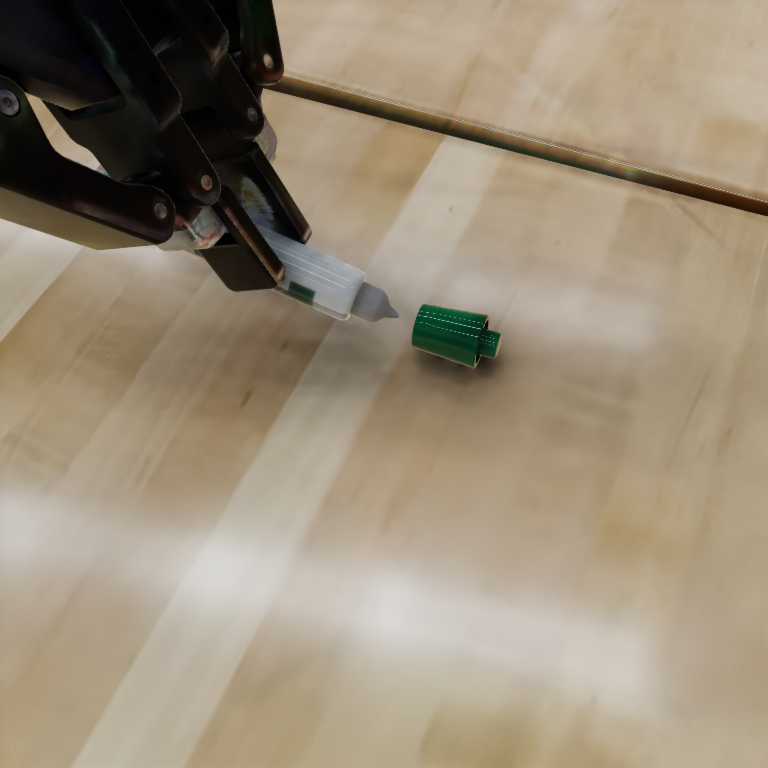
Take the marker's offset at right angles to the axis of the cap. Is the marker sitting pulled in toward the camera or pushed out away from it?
Pulled in toward the camera, 6 mm.

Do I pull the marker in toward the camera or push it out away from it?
Push it out away from the camera, 6 mm.

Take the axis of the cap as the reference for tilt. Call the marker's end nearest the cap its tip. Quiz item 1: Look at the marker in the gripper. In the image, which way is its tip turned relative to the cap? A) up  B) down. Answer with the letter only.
B

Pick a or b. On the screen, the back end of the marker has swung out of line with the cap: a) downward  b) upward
b

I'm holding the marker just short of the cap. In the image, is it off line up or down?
up

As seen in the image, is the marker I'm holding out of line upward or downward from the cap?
upward

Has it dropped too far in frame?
No

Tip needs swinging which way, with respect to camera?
Toward the camera.
